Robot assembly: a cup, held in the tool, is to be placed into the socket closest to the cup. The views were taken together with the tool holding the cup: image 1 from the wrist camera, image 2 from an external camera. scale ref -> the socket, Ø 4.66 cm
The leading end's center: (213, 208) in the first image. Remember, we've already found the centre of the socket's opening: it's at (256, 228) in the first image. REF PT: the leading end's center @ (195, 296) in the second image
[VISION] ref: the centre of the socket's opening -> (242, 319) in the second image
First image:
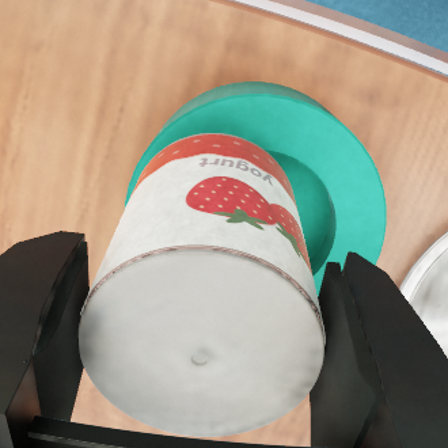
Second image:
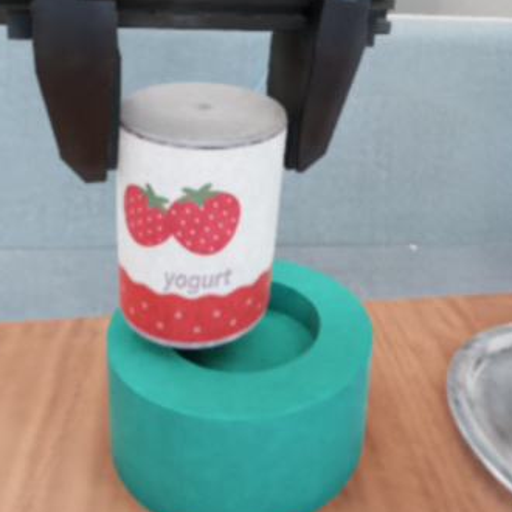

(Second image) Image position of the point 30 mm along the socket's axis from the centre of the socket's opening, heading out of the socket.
(245, 226)

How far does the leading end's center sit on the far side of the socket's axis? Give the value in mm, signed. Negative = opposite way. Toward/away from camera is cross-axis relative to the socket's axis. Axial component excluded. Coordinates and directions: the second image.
3.8

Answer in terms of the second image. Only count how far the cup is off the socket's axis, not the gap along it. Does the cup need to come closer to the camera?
Yes.

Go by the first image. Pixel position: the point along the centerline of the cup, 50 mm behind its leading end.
(203, 323)

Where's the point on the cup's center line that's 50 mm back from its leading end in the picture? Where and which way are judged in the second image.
(202, 143)

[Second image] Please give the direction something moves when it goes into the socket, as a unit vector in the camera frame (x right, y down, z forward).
[-0.05, 0.97, 0.24]

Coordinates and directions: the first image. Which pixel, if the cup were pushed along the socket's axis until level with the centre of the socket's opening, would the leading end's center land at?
(214, 201)

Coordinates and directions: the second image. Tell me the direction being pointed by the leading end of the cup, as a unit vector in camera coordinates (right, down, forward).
[-0.10, 0.93, 0.34]

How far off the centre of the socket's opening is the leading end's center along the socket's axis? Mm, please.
5.7 mm

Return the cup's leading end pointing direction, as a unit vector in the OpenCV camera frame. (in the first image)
[0.07, -0.47, 0.88]

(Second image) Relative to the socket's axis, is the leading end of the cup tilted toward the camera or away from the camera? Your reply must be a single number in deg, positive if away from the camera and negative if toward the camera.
6

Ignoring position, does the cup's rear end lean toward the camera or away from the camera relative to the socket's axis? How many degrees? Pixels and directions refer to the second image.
toward, 6 degrees

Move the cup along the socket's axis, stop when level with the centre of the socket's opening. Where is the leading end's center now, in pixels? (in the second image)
(195, 313)
